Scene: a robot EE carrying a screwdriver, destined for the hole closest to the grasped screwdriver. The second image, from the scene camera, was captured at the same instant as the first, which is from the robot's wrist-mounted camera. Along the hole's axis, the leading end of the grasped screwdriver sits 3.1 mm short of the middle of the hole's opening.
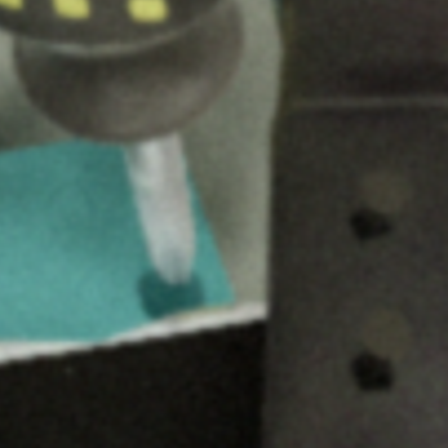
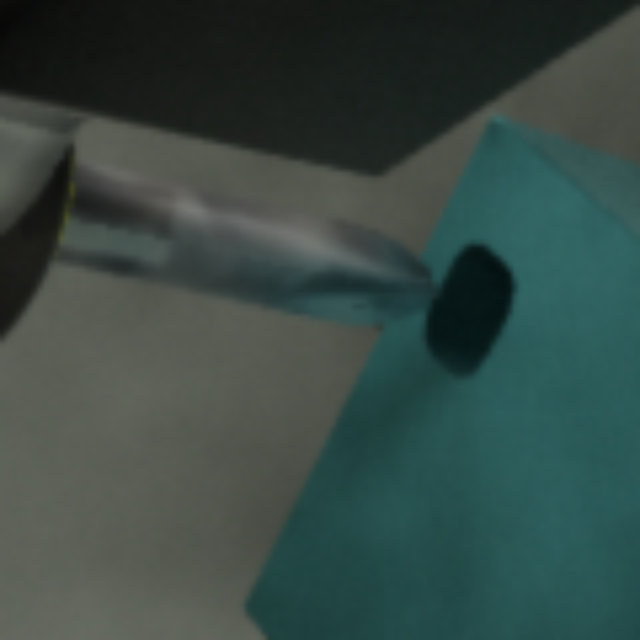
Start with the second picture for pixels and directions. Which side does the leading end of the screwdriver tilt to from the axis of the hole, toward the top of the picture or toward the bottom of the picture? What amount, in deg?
Up, 4°
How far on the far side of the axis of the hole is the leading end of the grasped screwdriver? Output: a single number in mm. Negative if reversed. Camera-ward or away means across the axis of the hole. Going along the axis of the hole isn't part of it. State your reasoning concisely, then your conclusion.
The second picture: leading end at (425, 290), hole at (469, 309)
The first picture: leading end at (179, 277), hole at (171, 293)
Let g be the gap along the axis, d the offset away from the second picture's camera, and s the offset downward in the second picture
s ≈ -0.3 mm
In the second picture it looks 2.9 mm out along the axis: 0.82 g + 0.58 d = 2.9
In the first picture it looks 0.7 mm across the axis (right is positive): 0.8 d - 0.6 s = 0.7
Solving: g = 3.1 mm, d = 0.6 mm
Answer: 0.6
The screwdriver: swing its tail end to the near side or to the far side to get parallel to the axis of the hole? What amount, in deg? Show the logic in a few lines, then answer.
Leading end at (425, 290)
20 mm back along its center line: (192, 238)
If it were straight, that would be at (161, 203)
The difference has a component of 34.3 px to the near side
At about 8.91 px/mm, that's 34.3 / 8.91 = 3.8 mm
Its tail end leans asin(3.8 / 20) = 11° that way, so its leading end points to the far side
Answer: Far side, 11°
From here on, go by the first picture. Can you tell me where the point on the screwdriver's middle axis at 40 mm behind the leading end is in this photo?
(129, 57)
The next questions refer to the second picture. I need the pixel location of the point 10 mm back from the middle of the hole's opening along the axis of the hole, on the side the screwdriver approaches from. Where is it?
(340, 267)
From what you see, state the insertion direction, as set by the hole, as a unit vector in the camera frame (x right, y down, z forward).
[0.81, 0.29, 0.51]
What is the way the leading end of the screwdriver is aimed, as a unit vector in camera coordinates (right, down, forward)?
[0.72, 0.19, 0.67]
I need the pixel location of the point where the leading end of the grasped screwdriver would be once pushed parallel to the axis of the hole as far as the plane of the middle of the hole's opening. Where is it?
(464, 303)
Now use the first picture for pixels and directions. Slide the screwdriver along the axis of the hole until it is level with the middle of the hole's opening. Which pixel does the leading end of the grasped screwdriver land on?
(177, 293)
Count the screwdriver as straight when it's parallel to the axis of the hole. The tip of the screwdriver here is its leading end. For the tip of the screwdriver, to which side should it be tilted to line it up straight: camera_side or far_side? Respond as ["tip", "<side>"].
["tip", "camera_side"]
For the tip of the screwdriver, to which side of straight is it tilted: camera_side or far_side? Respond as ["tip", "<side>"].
["tip", "far_side"]
